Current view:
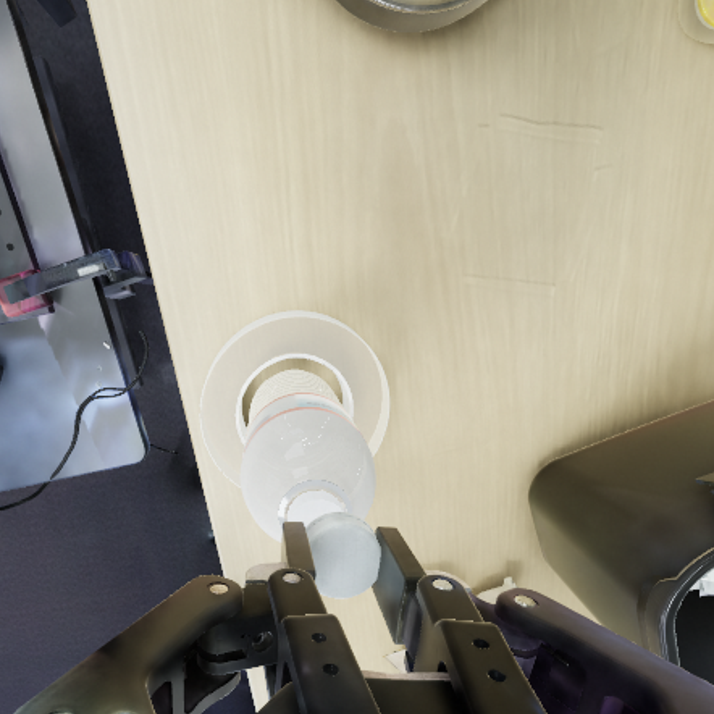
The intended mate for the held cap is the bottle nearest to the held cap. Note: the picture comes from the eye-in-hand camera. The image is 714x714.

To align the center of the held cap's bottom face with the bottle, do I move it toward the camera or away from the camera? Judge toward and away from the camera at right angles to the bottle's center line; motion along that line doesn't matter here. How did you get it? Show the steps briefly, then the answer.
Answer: Leading end at (337,549), bottle at (317,527)
Gap along the axis ≈ 12.9 mm
Pushed straight on, it lands at (332,532)
Its miss has a component of 8.8 px away from the camera
Scale that way ≈ 2.39 px/mm
Offset = 8.8 / 2.39 = 3.7 mm
Answer: toward
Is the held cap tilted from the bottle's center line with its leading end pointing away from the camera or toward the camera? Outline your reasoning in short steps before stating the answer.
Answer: If it were straight, the held cap would be seen about 30° from end-on
It's seen about 24° from end-on
Its tail end leans 30 - 24 = 6° toward the camera, so its leading end points away from the camera
Answer: away
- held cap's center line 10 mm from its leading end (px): (341,561)
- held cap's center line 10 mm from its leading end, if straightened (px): (341,564)
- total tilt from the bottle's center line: 6°
